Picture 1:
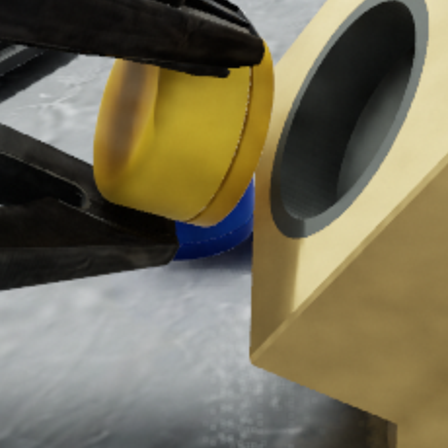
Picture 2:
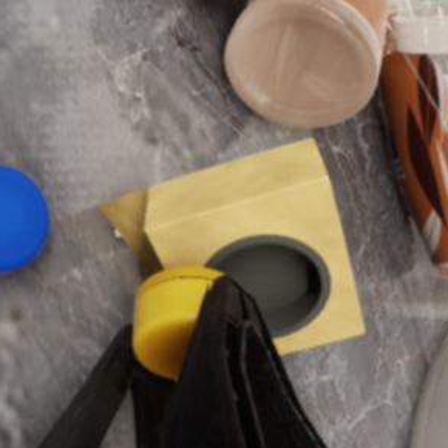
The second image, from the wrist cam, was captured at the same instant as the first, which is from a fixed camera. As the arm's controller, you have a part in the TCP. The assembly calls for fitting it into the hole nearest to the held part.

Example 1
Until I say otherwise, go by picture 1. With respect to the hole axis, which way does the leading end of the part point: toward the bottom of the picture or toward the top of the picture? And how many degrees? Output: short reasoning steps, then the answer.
Leading end at (227, 129)
10 mm back along its center line: (167, 112)
If it were straight, that would be at (170, 101)
The difference has a component of 10.5 px toward the bottom of the picture
At about 6.71 px/mm, that's 10.5 / 6.71 = 1.6 mm
Its back end leans asin(1.6 / 10) = 9° that way, so its leading end points toward the top of the picture
So: 9 deg up

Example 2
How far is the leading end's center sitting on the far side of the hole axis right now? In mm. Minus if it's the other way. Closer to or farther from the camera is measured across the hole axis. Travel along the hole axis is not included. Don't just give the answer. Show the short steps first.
Picture 1: leading end at (227, 129), hole at (343, 107)
Picture 2: leading end at (190, 303), hole at (264, 290)
Let g be the gap along the axis, d the offset away from picture 1's camera, and s the offset downward in picture 1
s ≈ 10.2 mm
In picture 1 it looks 14.3 mm out along the axis: 0.92 g + 0.38 d - 0.01 s = 14.3
In picture 2 it looks 0.6 mm out along the axis: 0.64 g - 0.55 d + 0.54 s = 0.6
Solving: g = 8.1 mm, d = 18.3 mm
So: 18.3

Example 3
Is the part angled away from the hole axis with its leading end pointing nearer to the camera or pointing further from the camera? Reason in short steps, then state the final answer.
Leading end at (227, 129)
10 mm back along its center line: (167, 112)
If it were straight, that would be at (170, 101)
The difference has a component of 1.5 px nearer to the camera
At about 1.7 px/mm, that's 1.5 / 1.7 = 0.9 mm
Its back end leans asin(0.9 / 10) = 5° that way, so its leading end points further from the camera
So: Further
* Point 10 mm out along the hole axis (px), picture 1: (282, 77)
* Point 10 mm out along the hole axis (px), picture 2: (267, 313)
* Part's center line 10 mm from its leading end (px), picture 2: (189, 332)
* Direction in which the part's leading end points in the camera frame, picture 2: [0.00, -0.82, 0.58]
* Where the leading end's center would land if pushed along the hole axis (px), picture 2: (190, 284)
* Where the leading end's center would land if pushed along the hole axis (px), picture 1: (271, 150)

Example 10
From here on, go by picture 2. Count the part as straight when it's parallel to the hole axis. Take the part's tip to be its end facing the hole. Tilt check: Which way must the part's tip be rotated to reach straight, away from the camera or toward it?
The tip must be rotated 10° away from the camera.

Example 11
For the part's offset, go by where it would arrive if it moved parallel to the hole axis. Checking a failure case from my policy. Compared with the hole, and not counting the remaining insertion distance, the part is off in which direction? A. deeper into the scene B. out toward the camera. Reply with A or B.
B
